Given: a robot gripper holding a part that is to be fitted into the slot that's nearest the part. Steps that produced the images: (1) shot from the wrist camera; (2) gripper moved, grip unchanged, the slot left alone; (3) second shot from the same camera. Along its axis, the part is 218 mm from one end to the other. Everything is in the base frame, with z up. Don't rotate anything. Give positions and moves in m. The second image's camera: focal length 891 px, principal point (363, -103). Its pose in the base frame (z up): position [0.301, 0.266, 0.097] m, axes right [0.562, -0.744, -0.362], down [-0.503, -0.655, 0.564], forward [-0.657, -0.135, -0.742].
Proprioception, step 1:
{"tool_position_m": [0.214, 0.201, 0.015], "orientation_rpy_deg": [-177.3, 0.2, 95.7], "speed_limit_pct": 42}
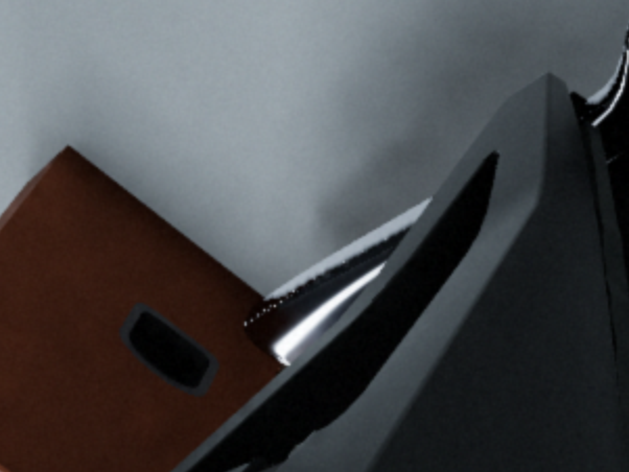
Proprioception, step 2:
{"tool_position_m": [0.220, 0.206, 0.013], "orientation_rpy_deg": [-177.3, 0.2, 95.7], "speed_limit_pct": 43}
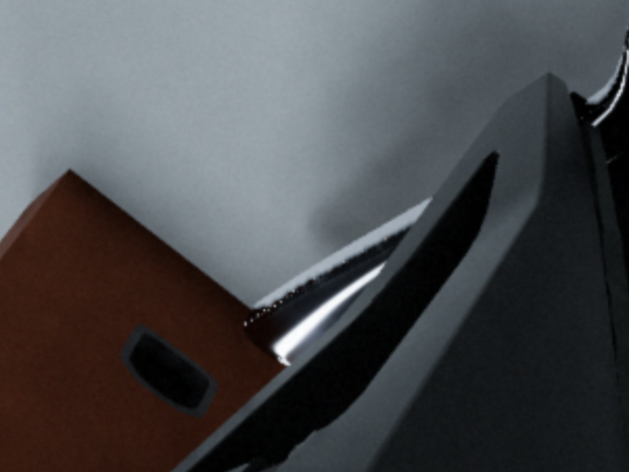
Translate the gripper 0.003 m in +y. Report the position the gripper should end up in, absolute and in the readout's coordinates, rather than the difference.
[0.220, 0.209, 0.013]
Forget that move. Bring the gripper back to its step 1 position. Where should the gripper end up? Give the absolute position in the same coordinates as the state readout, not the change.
[0.214, 0.201, 0.015]
